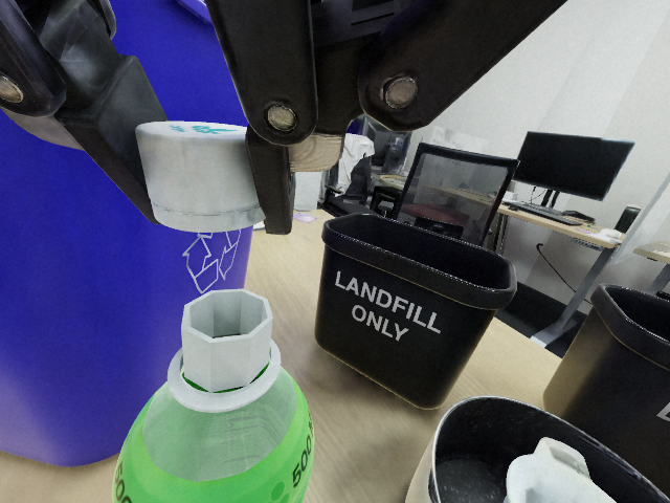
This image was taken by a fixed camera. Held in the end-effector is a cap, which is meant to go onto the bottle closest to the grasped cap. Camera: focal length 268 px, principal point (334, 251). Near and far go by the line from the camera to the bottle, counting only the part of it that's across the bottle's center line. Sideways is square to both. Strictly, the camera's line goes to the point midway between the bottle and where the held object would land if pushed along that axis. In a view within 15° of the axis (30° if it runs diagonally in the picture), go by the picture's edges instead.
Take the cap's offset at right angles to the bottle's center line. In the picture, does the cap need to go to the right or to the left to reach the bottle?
It needs to go to the right.
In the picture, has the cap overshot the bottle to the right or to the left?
It has overshot to the left.
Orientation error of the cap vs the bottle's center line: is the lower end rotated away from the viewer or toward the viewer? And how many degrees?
Away, 4.5°
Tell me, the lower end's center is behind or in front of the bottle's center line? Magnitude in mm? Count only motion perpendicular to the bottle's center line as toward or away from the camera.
Behind, 13 mm
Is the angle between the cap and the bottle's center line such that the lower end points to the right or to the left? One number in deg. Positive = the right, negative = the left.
+5.9
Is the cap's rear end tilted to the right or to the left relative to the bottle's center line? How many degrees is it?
Left, 5.9°
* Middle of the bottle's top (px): (229, 311)
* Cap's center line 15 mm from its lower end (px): (210, 154)
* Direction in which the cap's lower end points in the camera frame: [-0.10, 0.86, 0.49]
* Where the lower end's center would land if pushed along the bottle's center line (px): (216, 286)
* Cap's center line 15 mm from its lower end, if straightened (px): (217, 153)
